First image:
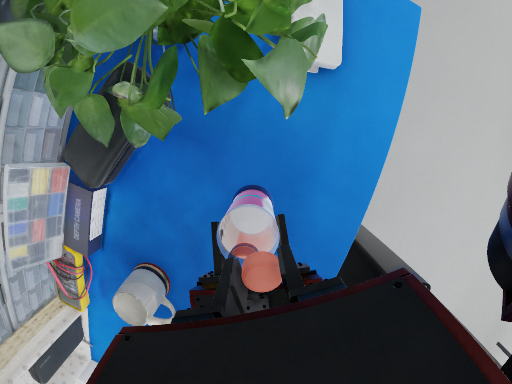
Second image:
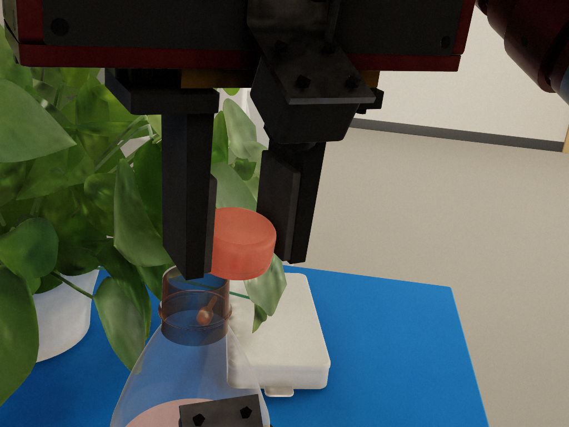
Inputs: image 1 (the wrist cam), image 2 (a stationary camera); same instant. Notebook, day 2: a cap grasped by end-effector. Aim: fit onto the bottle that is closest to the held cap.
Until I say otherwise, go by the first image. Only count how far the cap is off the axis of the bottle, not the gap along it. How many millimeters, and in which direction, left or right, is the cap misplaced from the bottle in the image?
14.1 mm, right
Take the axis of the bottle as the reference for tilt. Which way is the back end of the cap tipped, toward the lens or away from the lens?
Away from the lens
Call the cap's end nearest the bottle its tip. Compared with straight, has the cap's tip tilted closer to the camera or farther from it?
Closer to the camera.
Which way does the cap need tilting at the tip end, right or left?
Right
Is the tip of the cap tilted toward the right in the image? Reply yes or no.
no
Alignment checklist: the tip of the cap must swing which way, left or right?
right
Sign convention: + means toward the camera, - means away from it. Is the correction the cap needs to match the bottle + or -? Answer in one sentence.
The correction is -.
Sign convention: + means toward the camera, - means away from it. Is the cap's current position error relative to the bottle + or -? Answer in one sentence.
The error is +.
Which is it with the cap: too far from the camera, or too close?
Too close to the camera, 6.1 mm.
